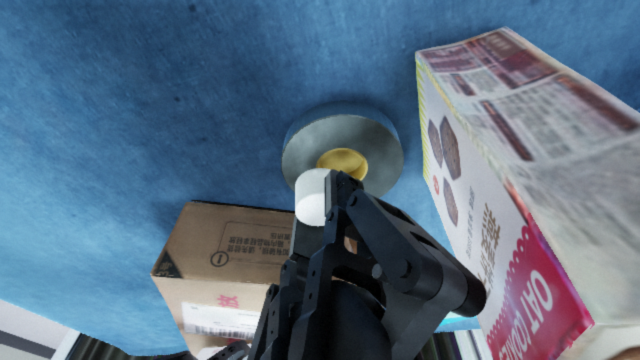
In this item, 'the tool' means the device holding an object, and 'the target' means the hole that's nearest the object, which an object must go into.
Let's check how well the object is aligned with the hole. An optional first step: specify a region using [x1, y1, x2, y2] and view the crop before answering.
[250, 110, 400, 260]
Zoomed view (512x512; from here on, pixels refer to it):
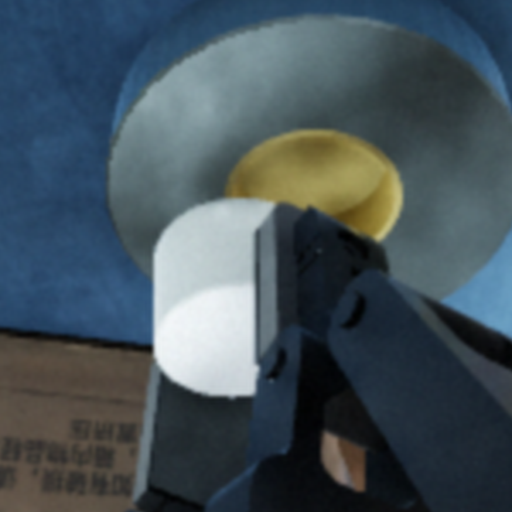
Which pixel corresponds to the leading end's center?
(232, 252)
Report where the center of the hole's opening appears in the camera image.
(312, 201)
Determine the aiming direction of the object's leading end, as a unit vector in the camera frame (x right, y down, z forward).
[-0.11, -0.71, 0.69]
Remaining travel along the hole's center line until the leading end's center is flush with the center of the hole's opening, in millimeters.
15.1 mm
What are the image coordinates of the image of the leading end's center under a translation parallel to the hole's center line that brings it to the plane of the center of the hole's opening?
(234, 203)
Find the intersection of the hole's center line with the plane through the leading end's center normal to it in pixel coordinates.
(315, 251)
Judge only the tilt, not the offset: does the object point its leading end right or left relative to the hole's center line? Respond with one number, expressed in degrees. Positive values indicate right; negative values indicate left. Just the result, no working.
-7
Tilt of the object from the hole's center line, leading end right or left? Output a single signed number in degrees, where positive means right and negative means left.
-7
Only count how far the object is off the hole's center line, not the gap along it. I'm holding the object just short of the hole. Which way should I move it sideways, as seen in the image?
Right.
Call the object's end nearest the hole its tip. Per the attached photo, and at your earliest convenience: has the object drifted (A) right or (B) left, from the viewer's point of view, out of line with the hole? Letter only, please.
B
